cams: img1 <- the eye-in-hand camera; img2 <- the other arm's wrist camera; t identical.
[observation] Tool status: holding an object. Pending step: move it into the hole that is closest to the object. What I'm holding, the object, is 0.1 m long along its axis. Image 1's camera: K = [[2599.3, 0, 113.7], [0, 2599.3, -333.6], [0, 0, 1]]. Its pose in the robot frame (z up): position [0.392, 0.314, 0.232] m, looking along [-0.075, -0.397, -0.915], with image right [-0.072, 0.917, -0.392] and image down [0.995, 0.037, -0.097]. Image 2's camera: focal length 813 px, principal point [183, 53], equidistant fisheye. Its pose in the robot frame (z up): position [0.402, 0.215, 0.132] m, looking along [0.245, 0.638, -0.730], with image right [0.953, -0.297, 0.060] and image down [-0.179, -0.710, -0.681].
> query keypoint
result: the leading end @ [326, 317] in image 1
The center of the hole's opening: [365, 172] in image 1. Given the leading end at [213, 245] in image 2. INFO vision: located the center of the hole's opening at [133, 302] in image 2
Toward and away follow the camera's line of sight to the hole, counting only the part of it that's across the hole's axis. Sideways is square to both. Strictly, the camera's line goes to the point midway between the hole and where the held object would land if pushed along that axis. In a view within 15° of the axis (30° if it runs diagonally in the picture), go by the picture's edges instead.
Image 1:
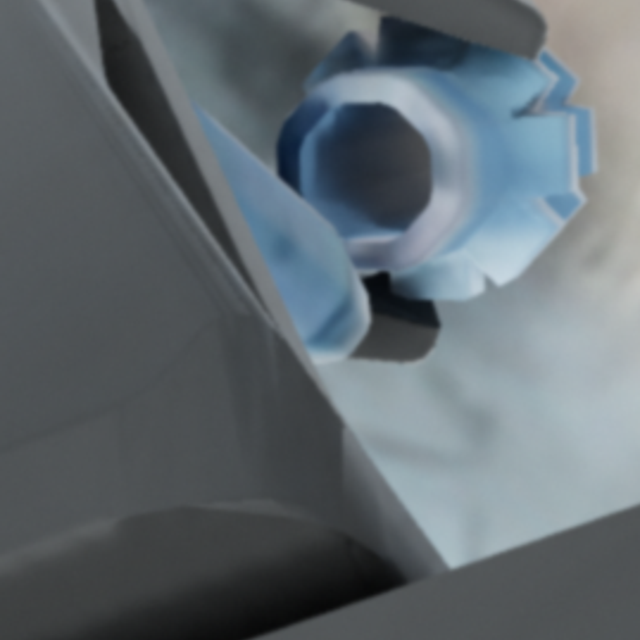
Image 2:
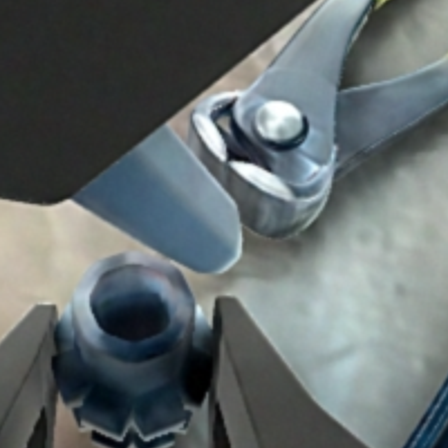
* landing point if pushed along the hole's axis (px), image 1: [363, 302]
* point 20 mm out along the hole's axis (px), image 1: [275, 196]
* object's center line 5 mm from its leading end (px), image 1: [298, 294]
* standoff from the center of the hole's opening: 9 mm
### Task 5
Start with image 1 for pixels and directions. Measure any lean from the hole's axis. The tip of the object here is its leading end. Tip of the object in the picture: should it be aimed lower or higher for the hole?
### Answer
higher
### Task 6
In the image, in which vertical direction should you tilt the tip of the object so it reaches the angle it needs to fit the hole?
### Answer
Up
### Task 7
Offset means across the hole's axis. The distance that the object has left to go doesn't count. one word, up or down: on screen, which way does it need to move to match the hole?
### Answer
up
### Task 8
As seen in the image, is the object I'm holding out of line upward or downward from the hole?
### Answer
downward
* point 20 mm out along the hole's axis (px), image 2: [135, 215]
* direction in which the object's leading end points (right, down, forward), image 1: [0.45, 0.51, 0.73]
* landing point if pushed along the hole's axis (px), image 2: [207, 279]
